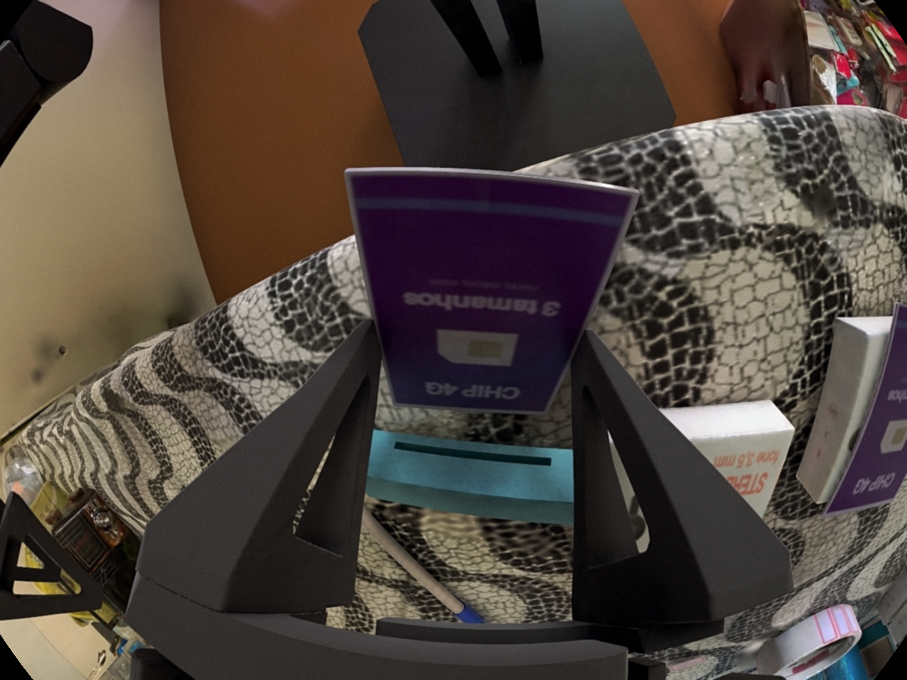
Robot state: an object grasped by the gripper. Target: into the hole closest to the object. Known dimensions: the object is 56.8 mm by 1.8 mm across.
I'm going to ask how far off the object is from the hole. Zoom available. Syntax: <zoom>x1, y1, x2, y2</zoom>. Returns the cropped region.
<zoom>200, 60, 680, 540</zoom>
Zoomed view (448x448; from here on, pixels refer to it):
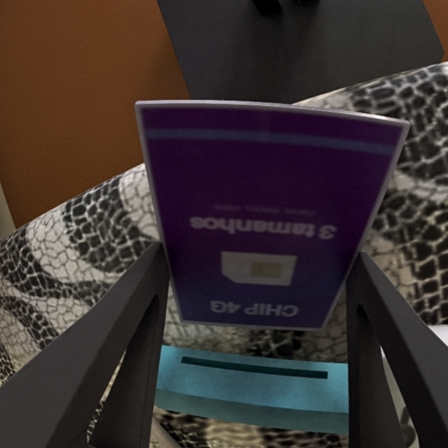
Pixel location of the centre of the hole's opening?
(251, 368)
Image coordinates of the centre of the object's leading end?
(252, 326)
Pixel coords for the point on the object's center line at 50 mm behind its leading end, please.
(261, 242)
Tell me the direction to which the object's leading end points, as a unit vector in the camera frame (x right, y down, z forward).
[-0.02, 0.61, 0.79]
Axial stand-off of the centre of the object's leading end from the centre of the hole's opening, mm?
6 mm
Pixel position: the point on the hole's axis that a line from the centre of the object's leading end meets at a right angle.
(249, 360)
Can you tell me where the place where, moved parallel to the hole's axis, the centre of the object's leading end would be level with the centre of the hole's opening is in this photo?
(254, 335)
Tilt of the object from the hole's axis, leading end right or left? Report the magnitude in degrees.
Left, 9 degrees
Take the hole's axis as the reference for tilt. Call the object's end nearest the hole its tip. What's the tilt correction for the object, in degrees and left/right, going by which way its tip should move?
9° right
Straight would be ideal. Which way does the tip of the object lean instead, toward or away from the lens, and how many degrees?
Away from the lens, 10°
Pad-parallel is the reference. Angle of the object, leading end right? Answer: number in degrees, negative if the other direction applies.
-1
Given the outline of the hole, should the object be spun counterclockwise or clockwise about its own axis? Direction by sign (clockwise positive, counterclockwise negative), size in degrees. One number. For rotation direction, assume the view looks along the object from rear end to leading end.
+8
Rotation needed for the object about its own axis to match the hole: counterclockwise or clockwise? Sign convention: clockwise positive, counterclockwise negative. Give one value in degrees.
+8
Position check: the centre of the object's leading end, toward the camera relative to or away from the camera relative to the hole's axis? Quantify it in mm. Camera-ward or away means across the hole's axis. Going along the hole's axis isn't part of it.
Away, 15 mm
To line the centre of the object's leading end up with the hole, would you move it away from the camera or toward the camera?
Toward
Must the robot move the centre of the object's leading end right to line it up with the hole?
No
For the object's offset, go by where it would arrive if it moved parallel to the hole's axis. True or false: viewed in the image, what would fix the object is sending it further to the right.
False
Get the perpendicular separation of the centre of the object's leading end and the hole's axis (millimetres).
16 mm
